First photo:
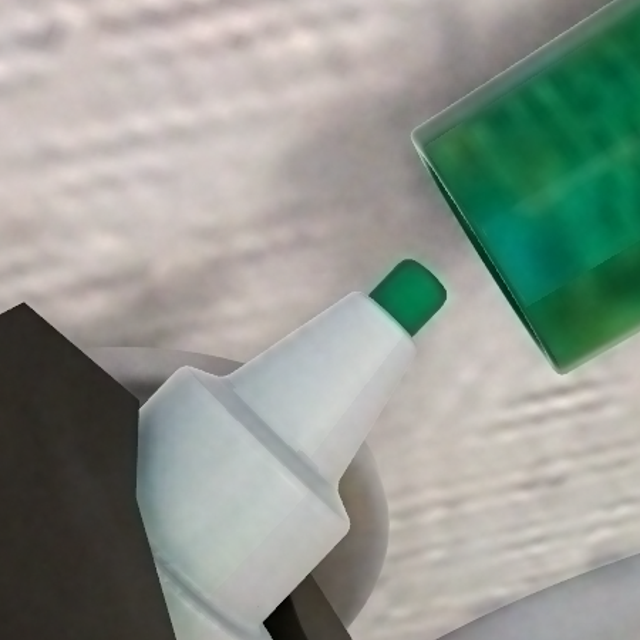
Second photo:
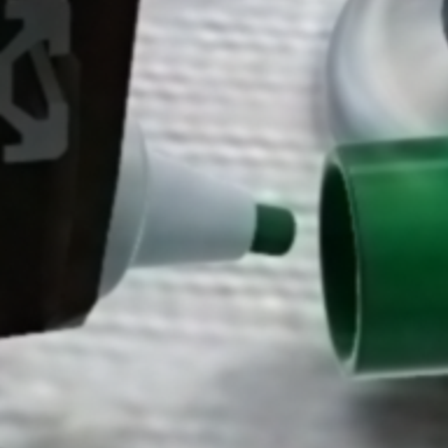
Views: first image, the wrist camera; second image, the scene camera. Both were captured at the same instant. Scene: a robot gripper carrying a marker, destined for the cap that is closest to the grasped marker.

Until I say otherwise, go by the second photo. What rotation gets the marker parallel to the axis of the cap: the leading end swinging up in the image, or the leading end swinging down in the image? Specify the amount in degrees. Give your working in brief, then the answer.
Leading end at (289, 233)
10 mm back along its center line: (160, 213)
If it were straight, that would be at (152, 242)
The difference has a component of 28.7 px up in the image
At about 14.07 px/mm, that's 28.7 / 14.07 = 2.0 mm
Its rear end leans asin(2.0 / 10) = 12° that way, so its leading end points down in the image
So: up, 12°
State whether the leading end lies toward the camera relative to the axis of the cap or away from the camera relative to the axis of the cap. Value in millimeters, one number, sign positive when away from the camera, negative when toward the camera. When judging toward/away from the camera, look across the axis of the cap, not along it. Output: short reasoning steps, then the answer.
The second photo: leading end at (289, 233), cap at (338, 262)
The first photo: leading end at (430, 274), cap at (483, 255)
Let g be the gap along the axis, d the offset away from the second photo's camera, and s the offset downward in the second photo
s ≈ -2.3 mm
In the second photo it looks 3.4 mm out along the axis: 0.98 g + 0.17 d = 3.4
In the first photo it looks -0.7 mm across the axis (down is positive): -0.98 d - 0.2 s = -0.7
Solving: g = 3.3 mm, d = 1.2 mm
So: 1.2
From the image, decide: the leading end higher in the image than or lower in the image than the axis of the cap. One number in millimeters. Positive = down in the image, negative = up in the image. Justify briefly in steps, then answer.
Leading end at (289, 233), cap at (338, 262)
Gap along the axis ≈ 3.2 mm
Pushed straight in, it lands at (333, 230)
Its miss has a component of 31.8 px up in the image
Scale that way ≈ 13.91 px/mm
Offset = 31.8 / 13.91 = 2.3 mm
So: -2.3
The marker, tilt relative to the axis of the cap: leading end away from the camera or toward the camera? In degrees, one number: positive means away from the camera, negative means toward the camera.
13
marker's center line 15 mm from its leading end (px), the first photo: (252, 460)
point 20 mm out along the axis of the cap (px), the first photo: (203, 425)
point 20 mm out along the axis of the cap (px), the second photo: (62, 280)
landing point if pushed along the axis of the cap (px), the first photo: (478, 245)
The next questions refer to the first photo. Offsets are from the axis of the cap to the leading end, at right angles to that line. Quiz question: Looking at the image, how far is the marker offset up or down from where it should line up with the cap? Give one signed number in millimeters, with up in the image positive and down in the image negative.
+0.7 mm
